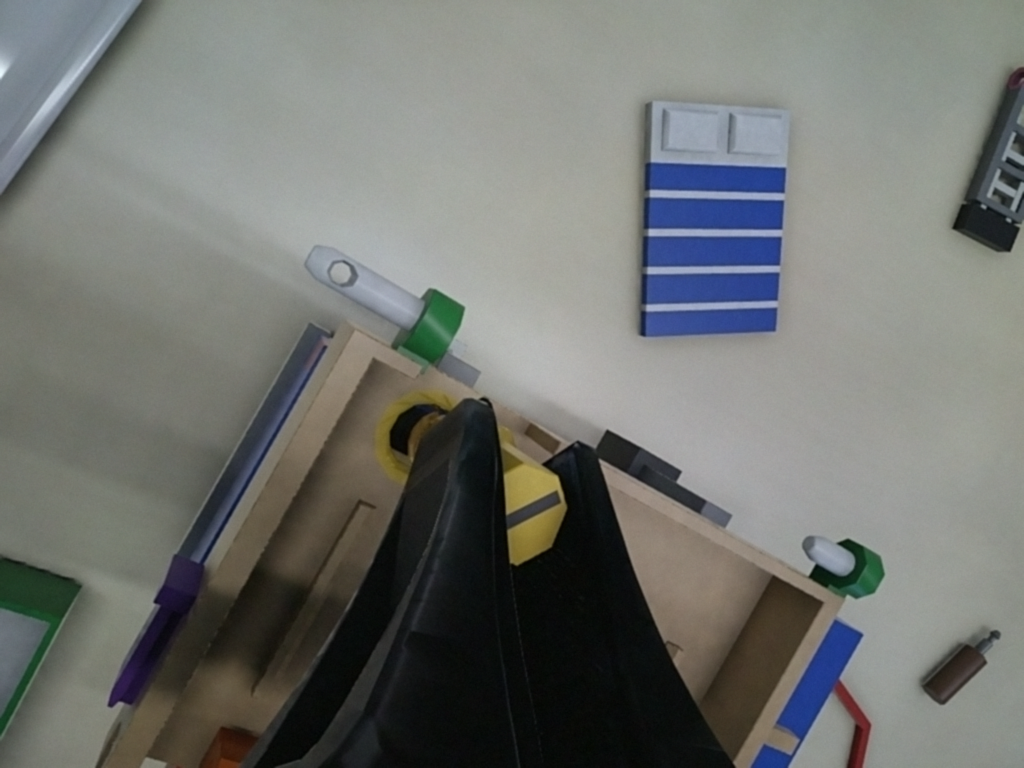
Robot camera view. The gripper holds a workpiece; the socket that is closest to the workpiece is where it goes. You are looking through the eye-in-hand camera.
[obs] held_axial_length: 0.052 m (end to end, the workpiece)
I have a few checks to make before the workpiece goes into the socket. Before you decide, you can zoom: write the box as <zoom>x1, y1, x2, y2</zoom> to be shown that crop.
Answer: <zoom>330, 330, 540, 540</zoom>
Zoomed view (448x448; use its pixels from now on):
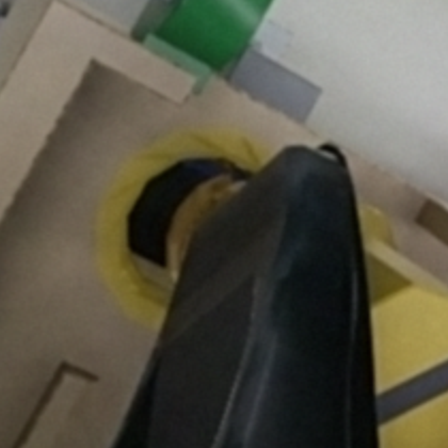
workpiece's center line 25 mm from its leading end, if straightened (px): (282,304)

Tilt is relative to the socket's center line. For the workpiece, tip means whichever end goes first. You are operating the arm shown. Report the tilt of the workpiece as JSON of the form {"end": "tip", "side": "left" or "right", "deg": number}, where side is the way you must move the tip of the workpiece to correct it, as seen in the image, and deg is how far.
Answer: {"end": "tip", "side": "right", "deg": 5}

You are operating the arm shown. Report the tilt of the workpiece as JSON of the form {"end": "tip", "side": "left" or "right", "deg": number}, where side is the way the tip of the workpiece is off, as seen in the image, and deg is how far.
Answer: {"end": "tip", "side": "left", "deg": 5}

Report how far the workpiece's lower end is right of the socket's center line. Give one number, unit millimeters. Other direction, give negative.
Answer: 1.6

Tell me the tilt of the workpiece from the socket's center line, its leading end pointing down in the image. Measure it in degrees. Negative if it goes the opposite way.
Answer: -1
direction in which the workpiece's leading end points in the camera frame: [-0.39, -0.18, 0.90]
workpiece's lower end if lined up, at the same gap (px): (220,254)
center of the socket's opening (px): (204,234)
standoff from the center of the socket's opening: 9.9 mm
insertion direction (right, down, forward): [-0.30, -0.17, 0.94]

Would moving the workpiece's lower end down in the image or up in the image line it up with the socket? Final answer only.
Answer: down

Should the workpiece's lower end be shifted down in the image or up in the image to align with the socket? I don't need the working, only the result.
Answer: down
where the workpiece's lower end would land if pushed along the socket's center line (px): (216,224)
